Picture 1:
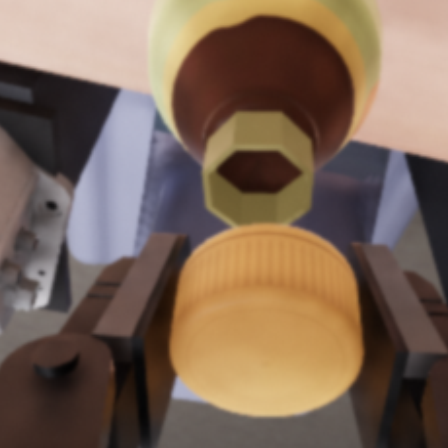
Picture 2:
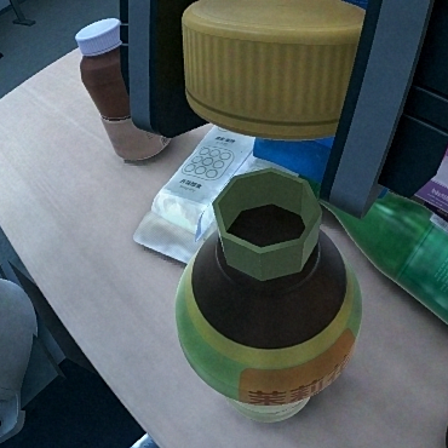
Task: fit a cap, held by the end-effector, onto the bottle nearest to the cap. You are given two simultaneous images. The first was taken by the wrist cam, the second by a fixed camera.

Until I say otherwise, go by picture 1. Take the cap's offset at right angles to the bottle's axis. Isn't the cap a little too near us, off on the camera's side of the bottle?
Yes
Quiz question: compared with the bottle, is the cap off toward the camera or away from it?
Toward it
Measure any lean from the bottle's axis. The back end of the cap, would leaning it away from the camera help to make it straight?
Yes
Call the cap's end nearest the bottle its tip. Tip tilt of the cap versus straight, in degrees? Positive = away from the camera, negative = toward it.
+8°
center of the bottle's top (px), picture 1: (257, 191)
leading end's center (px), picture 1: (266, 293)
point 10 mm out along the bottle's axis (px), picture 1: (255, 221)
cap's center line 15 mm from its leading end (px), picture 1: (264, 358)
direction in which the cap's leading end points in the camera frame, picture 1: [0.05, -0.65, 0.76]
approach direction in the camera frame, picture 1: [0.05, -0.75, 0.66]
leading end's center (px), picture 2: (279, 94)
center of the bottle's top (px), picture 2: (266, 206)
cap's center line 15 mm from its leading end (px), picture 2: (281, 13)
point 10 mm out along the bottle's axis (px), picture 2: (264, 177)
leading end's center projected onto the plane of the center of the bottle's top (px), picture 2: (280, 205)
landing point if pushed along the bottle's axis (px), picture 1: (270, 185)
